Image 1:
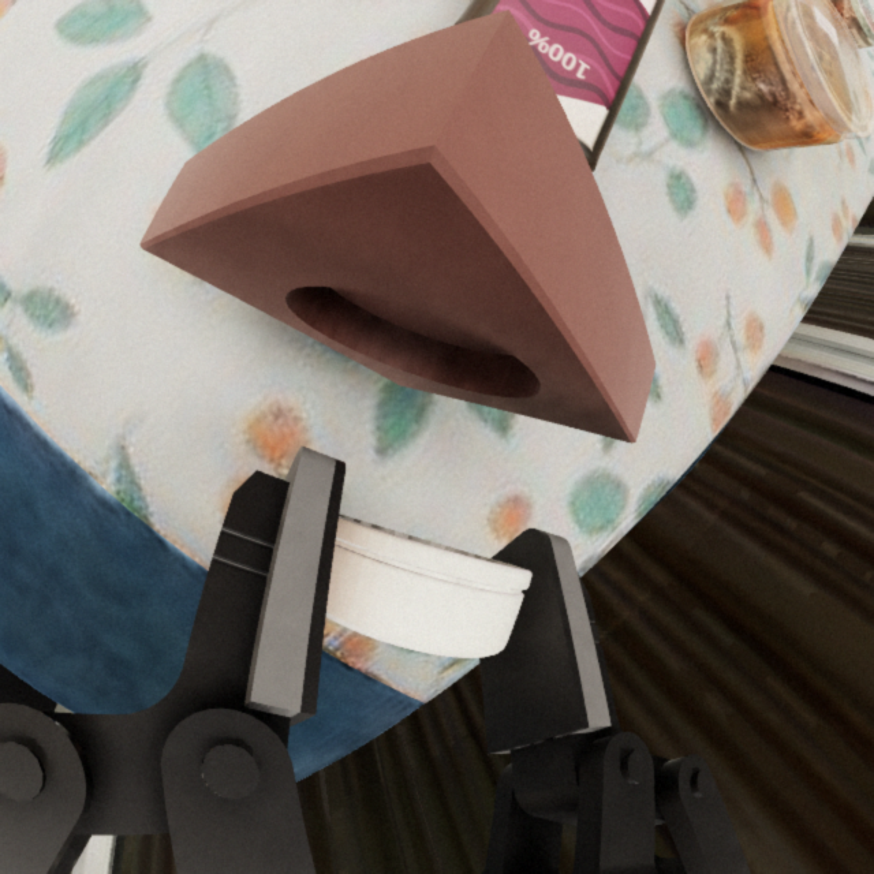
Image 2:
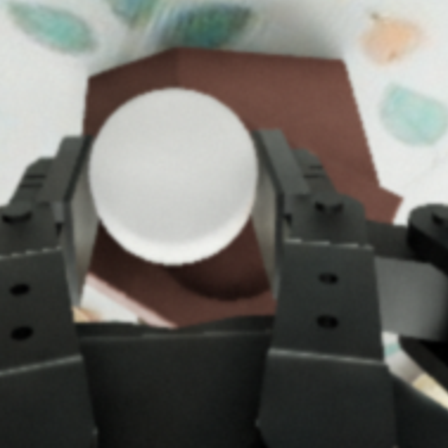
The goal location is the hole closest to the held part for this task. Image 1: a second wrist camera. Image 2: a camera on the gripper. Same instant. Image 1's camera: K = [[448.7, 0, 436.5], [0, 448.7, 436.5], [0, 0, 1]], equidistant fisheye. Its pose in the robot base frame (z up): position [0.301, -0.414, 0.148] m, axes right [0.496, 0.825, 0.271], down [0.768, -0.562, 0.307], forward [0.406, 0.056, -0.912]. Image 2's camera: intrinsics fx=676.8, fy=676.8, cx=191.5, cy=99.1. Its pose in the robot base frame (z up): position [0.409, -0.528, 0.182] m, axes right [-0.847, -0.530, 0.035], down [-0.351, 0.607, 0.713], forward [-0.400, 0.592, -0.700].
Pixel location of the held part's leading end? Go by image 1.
[423, 540]
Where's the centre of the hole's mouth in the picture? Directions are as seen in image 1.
[410, 349]
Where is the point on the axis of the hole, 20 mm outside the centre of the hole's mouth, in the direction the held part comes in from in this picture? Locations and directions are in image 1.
[367, 467]
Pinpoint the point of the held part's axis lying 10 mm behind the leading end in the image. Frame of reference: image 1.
[406, 597]
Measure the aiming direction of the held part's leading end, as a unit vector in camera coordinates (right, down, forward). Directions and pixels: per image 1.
[0.28, -0.94, 0.21]
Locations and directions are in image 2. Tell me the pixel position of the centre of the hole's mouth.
[226, 219]
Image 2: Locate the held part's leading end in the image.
[174, 181]
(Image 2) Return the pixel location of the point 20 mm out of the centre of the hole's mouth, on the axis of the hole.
[229, 191]
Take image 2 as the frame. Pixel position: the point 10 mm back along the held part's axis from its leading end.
[173, 170]
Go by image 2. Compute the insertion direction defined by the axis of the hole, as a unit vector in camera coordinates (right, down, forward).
[0.02, 0.50, 0.87]
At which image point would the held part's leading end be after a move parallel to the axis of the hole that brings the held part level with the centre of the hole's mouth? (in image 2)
[178, 223]
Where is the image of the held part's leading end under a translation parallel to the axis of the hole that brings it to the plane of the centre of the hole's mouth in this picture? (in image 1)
[480, 379]
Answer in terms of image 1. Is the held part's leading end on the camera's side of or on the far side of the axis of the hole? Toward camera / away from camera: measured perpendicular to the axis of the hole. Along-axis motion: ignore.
Far side
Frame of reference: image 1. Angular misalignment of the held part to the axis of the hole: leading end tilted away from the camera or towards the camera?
Away
